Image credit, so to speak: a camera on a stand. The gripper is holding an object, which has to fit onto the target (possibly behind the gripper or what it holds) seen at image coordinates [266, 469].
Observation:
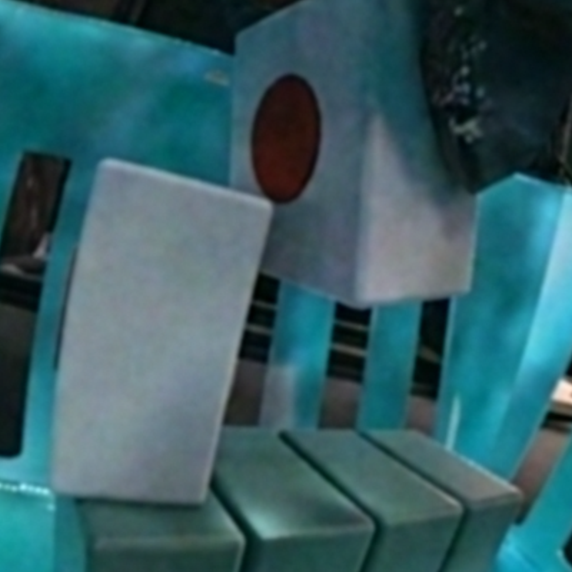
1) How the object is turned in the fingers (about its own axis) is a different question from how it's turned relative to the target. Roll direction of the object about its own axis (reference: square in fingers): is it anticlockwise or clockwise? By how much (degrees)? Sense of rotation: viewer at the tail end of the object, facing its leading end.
anticlockwise, 2°
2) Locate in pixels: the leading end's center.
(336, 275)
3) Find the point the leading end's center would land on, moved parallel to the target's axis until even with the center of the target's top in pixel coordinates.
(285, 471)
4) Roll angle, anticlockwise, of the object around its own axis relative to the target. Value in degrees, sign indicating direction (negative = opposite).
3
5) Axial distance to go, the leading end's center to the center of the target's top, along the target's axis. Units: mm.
32.4 mm
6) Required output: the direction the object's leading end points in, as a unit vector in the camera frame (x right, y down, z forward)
[-0.04, 0.95, 0.31]
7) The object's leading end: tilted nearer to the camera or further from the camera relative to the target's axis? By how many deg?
further, 10°
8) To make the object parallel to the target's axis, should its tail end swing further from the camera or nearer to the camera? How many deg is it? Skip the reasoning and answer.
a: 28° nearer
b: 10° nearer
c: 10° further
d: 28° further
c
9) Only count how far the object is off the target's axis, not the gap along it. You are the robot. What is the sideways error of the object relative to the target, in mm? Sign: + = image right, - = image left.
+3.1 mm
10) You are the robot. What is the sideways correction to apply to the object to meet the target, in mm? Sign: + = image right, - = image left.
-3.1 mm
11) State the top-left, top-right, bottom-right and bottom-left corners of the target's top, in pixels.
(175, 421), (269, 426), (380, 523), (261, 538)
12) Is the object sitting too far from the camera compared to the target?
Yes
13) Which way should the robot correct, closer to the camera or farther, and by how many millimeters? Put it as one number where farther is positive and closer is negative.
-1.2 mm
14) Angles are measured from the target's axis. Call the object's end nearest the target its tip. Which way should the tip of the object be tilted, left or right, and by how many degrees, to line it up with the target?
Left, 11 degrees
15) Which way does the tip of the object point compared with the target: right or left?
Right
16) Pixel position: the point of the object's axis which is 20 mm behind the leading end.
(344, 141)
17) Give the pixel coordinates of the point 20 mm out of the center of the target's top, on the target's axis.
(296, 351)
